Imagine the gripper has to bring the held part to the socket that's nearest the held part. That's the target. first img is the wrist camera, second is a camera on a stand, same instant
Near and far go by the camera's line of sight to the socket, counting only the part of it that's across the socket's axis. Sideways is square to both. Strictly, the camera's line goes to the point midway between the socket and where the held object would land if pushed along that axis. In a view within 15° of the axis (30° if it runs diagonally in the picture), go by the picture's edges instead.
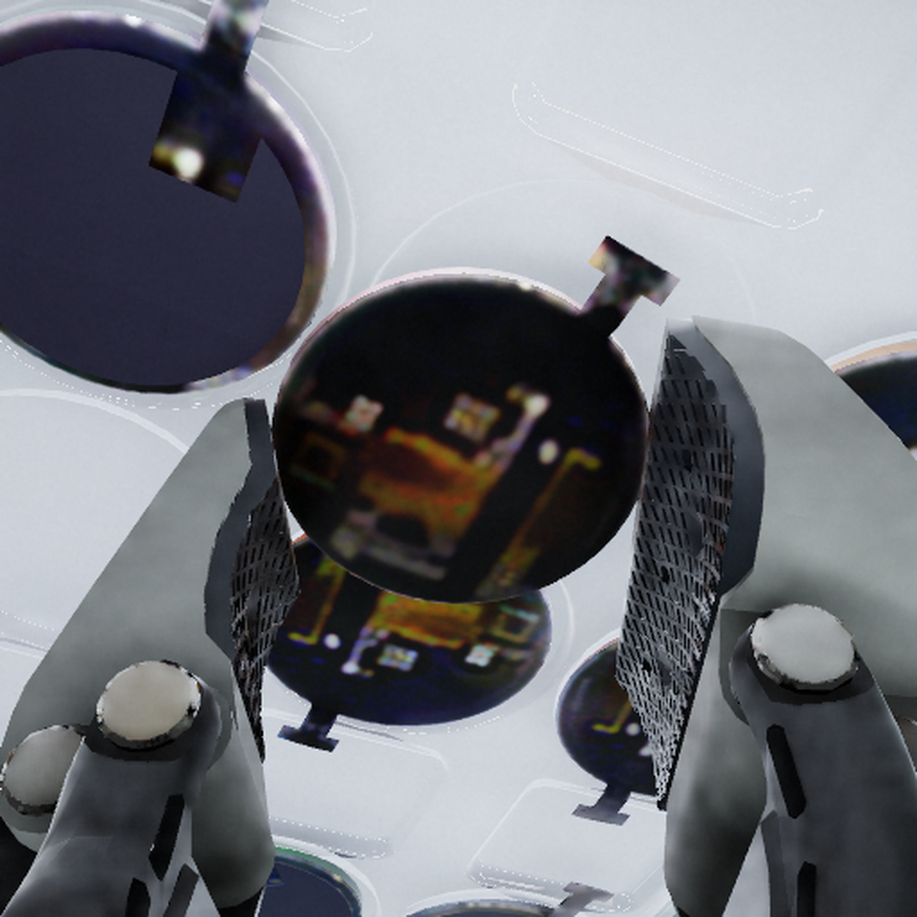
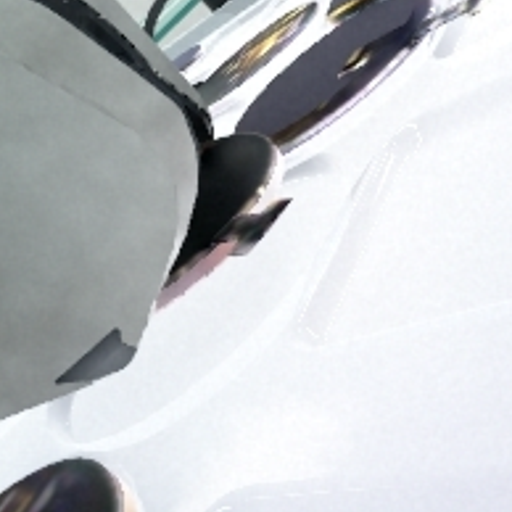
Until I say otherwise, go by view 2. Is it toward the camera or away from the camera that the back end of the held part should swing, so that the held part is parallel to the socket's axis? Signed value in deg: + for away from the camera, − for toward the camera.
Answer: 5.4
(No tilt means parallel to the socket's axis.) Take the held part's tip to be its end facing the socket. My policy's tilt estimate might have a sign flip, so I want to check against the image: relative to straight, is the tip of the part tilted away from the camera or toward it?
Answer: The tip is tilted away from the camera.
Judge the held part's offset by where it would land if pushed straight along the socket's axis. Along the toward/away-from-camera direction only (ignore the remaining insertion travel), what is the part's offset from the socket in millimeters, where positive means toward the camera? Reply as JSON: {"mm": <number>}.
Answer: {"mm": -14.2}
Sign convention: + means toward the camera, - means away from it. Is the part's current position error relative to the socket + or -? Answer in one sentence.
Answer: The error is -.
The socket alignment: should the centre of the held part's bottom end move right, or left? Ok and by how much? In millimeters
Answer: Right, 1.1 mm
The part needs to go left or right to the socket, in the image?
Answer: Right
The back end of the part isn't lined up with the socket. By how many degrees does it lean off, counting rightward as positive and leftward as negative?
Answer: +6.6°
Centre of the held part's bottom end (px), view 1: (460, 443)
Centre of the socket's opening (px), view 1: (556, 366)
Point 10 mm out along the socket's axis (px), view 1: (560, 416)
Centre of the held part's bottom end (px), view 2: (150, 241)
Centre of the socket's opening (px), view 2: (196, 279)
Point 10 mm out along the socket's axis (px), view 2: (146, 224)
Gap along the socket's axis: 4.3 mm
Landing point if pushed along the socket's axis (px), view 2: (170, 262)
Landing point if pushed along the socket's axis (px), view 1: (461, 421)
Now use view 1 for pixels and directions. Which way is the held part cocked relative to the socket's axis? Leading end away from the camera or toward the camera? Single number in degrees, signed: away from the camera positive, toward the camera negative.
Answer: 8.4
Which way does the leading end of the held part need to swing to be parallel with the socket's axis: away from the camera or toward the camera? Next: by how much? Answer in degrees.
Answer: Toward, 8.4°
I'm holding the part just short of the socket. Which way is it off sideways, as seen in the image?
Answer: Left.
